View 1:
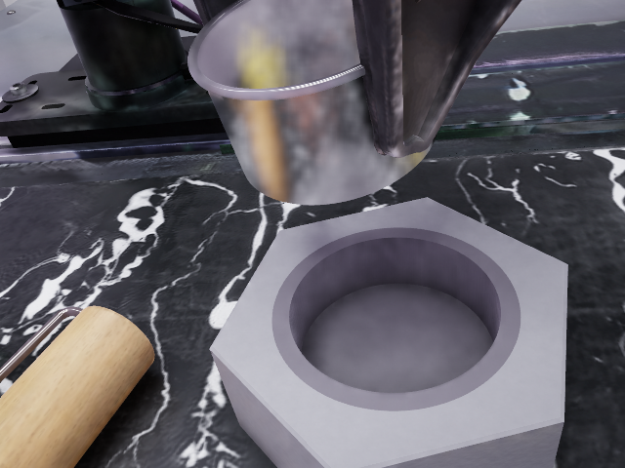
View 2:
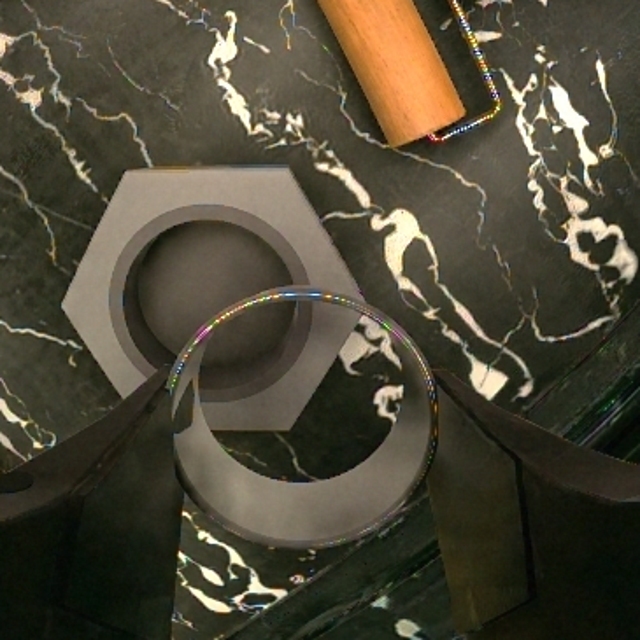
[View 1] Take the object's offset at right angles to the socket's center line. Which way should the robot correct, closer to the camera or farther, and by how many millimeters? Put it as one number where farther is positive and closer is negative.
-30.4 mm

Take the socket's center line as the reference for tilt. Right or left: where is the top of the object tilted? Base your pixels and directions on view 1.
left

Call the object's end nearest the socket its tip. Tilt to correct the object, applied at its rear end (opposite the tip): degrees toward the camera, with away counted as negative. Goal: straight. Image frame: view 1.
-6°

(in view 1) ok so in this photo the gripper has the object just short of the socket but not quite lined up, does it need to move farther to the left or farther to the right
farther to the right

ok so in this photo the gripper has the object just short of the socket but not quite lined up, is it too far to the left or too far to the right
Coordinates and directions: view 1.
too far to the left
